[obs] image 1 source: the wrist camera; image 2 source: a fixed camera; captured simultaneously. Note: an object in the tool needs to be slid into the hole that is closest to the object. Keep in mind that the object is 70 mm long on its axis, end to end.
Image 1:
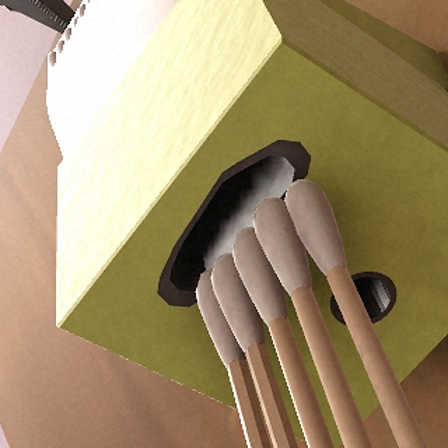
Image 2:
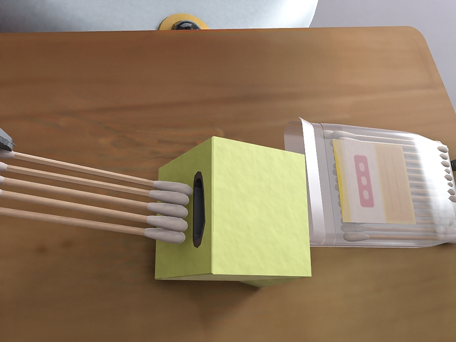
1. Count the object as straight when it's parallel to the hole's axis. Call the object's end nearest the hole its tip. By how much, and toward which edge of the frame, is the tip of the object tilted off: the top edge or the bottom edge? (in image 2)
4° toward the bottom edge

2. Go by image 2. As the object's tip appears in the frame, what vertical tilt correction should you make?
Tip tilted up

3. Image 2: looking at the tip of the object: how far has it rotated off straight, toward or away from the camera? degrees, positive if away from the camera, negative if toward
-11°

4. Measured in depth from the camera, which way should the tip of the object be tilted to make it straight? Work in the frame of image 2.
Away from the camera

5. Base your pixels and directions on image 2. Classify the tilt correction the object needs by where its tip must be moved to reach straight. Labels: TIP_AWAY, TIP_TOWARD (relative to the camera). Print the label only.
TIP_AWAY

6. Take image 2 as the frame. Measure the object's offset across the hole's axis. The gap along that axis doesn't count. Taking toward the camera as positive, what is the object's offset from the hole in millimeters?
-0.8 mm

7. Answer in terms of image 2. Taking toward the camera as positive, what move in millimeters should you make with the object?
0.8 mm

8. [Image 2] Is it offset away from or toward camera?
Away

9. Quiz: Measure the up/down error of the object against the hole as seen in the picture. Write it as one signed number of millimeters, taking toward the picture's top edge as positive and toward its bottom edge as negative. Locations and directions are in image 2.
-2.2 mm

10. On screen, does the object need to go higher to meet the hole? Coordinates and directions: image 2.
Yes

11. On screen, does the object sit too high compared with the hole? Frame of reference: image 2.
No
